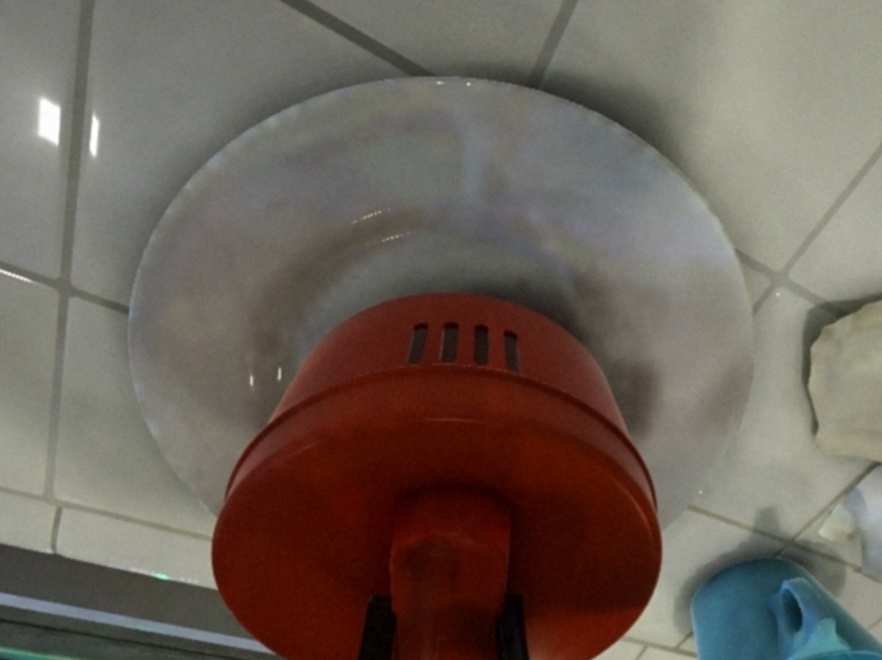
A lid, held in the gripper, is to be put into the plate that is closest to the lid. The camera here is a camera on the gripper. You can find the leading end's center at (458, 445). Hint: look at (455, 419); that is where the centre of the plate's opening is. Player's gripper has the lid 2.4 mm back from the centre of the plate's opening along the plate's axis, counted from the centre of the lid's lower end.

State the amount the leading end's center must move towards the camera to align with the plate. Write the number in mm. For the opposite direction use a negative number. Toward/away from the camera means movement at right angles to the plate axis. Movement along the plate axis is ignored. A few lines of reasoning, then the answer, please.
Leading end at (458, 445), plate at (455, 419)
Gap along the axis ≈ 2.4 mm
Pushed straight in, it lands at (458, 441)
Its miss has a component of 21.6 px farther from the camera
Scale that way ≈ 2.19 px/mm
Offset = 21.6 / 2.19 = 9.9 mm
Answer: +9.9
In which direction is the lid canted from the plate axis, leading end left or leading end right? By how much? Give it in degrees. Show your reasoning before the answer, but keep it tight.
Leading end at (458, 445)
50 mm back along its center line: (452, 555)
If it were straight, that would be at (456, 553)
The difference has a component of 3.4 px left
At about 3.5 px/mm, that's 3.4 / 3.5 = 1.0 mm
Its tail end leans asin(1.0 / 50) = 1° that way, so its leading end points right
Answer: right, 1°
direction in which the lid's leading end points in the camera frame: [-0.07, -0.56, 0.83]
